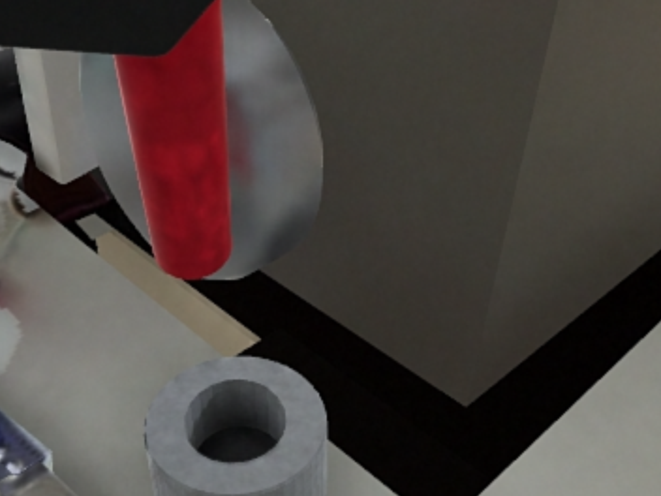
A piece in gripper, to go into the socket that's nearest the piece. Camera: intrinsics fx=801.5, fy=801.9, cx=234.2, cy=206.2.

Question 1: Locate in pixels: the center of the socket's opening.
(234, 418)
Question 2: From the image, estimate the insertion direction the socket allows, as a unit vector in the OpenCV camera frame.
[0.06, 0.84, 0.54]
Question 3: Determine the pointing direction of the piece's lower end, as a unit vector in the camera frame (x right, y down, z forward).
[0.05, 0.72, 0.69]
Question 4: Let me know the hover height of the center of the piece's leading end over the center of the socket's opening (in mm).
29.9
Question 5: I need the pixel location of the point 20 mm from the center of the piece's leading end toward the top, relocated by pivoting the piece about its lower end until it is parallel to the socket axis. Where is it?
(180, 133)
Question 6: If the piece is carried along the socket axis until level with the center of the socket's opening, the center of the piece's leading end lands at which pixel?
(208, 385)
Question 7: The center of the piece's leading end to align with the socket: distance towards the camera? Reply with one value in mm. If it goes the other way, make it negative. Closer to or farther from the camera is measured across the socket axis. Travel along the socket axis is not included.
8.4
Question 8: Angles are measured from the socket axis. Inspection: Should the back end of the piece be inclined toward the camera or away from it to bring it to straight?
The back end should be inclined 11° away from the camera.
